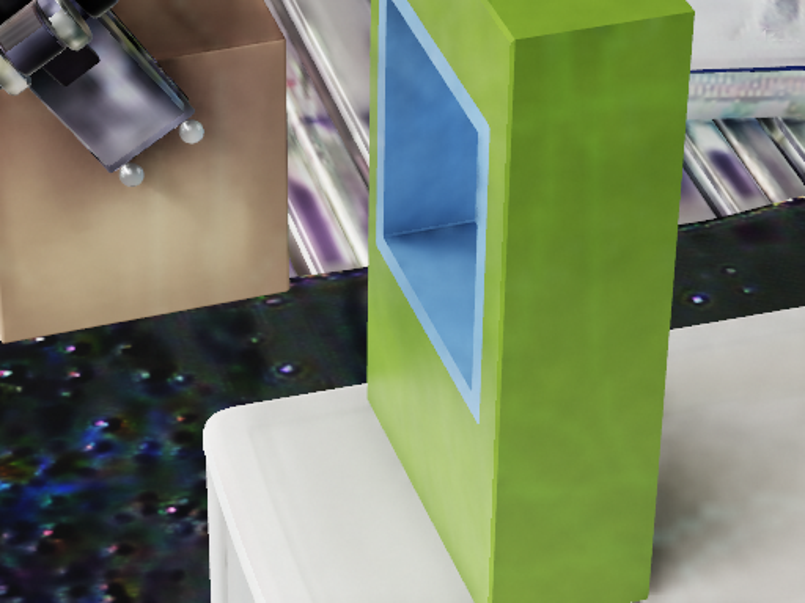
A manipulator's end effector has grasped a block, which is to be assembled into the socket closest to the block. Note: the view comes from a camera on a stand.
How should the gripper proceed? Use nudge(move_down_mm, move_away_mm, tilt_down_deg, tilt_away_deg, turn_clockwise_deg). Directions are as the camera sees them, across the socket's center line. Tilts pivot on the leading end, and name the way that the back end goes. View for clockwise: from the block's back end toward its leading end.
nudge(25.0, -1.6, 0, 0, -1)

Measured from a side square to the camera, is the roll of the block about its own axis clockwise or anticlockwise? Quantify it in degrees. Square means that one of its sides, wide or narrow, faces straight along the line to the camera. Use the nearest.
34 deg clockwise

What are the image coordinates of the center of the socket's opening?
(428, 190)

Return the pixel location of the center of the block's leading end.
(249, 94)

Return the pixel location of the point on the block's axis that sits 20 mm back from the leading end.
(153, 110)

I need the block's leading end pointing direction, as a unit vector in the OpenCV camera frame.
[0.95, -0.18, 0.26]

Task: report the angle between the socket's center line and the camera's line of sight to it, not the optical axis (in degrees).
74

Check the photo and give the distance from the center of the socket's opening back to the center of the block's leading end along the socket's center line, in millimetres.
33.4

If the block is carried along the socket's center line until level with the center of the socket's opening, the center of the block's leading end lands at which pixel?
(406, 69)

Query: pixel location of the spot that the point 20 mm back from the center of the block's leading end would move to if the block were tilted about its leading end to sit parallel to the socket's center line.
(153, 110)
